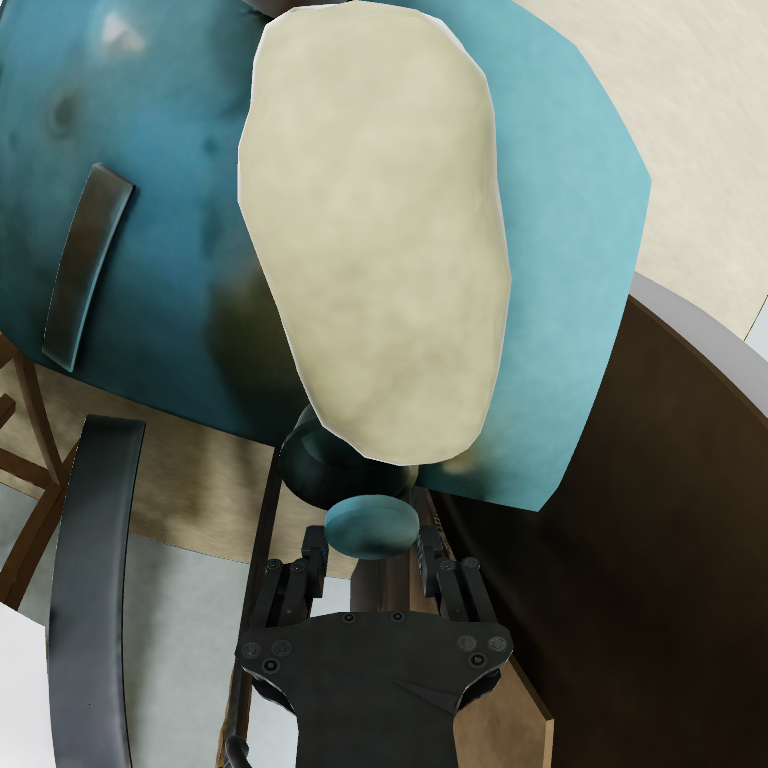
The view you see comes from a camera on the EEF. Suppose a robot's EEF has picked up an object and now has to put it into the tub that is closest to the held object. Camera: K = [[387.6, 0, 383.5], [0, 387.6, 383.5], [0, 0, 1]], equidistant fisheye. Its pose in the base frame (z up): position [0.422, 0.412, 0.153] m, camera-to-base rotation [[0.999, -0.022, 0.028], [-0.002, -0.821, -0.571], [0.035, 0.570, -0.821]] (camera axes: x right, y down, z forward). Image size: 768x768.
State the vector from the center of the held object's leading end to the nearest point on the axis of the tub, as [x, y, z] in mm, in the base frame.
[-11.6, 4.7, 0.0]
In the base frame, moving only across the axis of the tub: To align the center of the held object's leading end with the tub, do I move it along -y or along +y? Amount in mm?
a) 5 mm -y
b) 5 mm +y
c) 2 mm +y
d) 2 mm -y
b
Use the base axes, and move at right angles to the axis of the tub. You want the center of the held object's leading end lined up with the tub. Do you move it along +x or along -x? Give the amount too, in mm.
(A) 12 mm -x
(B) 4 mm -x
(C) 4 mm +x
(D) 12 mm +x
A
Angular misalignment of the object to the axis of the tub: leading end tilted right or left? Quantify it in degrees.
0 degrees
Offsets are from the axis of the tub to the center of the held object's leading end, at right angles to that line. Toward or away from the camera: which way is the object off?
Away from the camera
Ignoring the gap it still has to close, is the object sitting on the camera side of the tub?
No
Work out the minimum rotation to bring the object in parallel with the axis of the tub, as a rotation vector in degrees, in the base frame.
[-1, 0, 0]
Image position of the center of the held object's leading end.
(371, 519)
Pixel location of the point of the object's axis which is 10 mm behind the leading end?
(372, 537)
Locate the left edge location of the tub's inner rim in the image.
(286, 470)
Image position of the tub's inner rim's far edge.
(348, 509)
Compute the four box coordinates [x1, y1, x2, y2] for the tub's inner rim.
[286, 425, 410, 509]
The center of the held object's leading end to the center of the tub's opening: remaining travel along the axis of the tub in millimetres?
27 mm
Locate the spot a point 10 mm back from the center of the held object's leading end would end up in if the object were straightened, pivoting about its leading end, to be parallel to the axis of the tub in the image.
(372, 537)
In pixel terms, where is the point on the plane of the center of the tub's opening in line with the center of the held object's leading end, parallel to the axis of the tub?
(371, 477)
